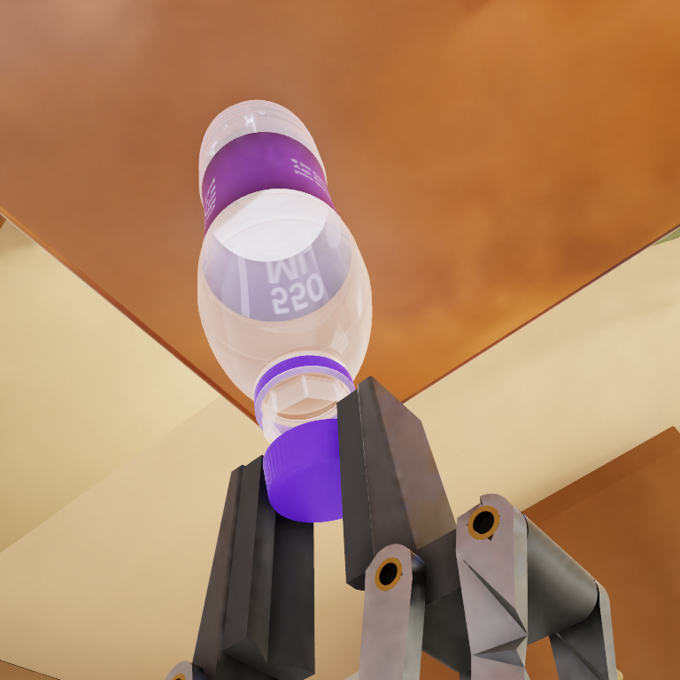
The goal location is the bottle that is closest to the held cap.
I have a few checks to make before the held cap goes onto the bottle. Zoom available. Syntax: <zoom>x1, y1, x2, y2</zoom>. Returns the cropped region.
<zoom>240, 360, 420, 540</zoom>
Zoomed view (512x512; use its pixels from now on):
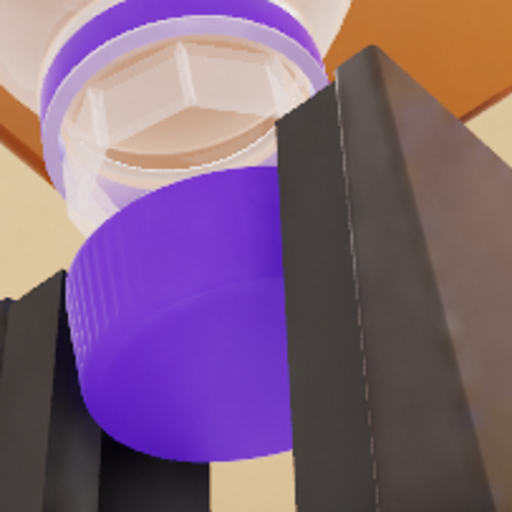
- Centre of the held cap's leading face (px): [233, 271]
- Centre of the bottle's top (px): [202, 194]
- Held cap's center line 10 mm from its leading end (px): [250, 359]
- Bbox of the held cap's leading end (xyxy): [65, 163, 397, 367]
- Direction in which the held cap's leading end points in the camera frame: [-0.18, -0.69, 0.70]
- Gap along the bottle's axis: 11 mm
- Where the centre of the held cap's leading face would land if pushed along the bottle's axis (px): [217, 192]

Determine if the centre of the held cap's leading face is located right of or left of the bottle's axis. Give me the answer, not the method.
Right

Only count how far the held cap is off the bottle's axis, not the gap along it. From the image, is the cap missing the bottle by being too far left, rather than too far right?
No

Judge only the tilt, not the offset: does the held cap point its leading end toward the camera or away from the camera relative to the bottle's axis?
Toward

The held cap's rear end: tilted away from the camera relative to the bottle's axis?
Yes
